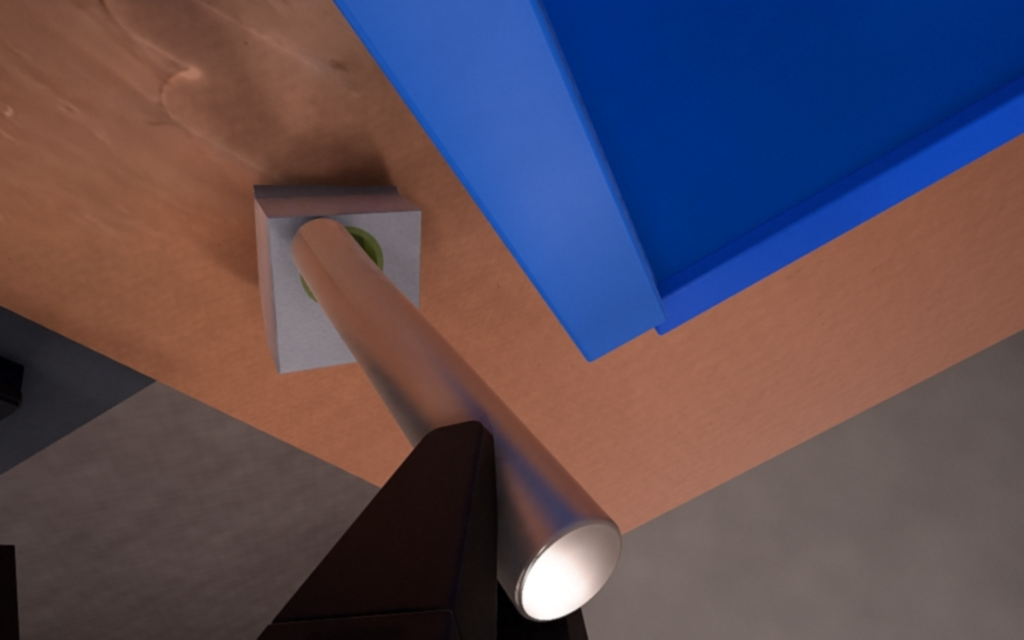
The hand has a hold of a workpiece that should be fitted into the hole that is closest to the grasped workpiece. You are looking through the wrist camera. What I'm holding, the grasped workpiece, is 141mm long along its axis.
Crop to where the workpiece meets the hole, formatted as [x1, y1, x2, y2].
[240, 150, 450, 360]
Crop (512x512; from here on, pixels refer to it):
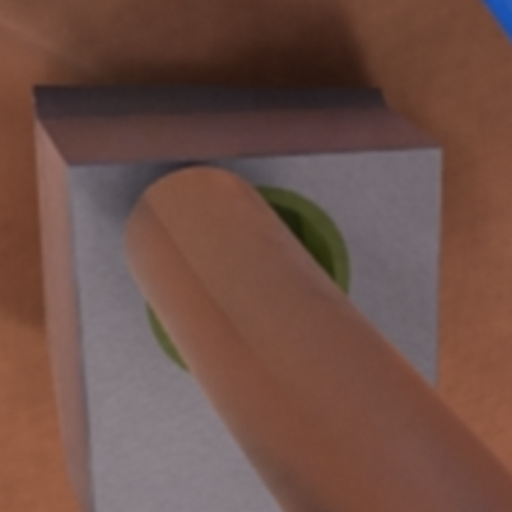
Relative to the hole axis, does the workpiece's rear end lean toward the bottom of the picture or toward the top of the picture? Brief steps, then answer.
Leading end at (194,232)
50 mm back along its center line: (319,393)
If it were straight, that would be at (304,375)
The difference has a component of 21.3 px toward the bottom of the picture
At about 8.96 px/mm, that's 21.3 / 8.96 = 2.4 mm
Its rear end leans asin(2.4 / 50) = 3° that way, so its leading end points toward the top of the picture
=> down
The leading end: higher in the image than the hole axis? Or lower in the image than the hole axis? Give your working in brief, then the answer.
Leading end at (194,232), hole at (251,288)
Gap along the axis ≈ 6.6 mm
Pushed straight in, it lands at (182,217)
Its miss has a component of 80.1 px toward the top of the picture
Scale that way ≈ 7.19 px/mm
Offset = 80.1 / 7.19 = 11.1 mm
=> higher
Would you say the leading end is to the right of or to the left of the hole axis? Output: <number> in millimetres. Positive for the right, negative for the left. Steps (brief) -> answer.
Leading end at (194,232), hole at (251,288)
Gap along the axis ≈ 6.6 mm
Pushed straight in, it lands at (182,217)
Its miss has a component of 58.8 px to the left
Scale that way ≈ 7.66 px/mm
Offset = 58.8 / 7.66 = 7.7 mm
=> -7.7
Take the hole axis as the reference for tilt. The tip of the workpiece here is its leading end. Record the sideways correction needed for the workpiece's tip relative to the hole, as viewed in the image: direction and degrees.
Right, 2°
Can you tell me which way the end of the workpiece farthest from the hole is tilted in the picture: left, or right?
Right
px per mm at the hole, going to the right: 7.5
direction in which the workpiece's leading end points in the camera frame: [-0.48, -0.42, 0.77]
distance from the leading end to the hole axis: 13.5 mm
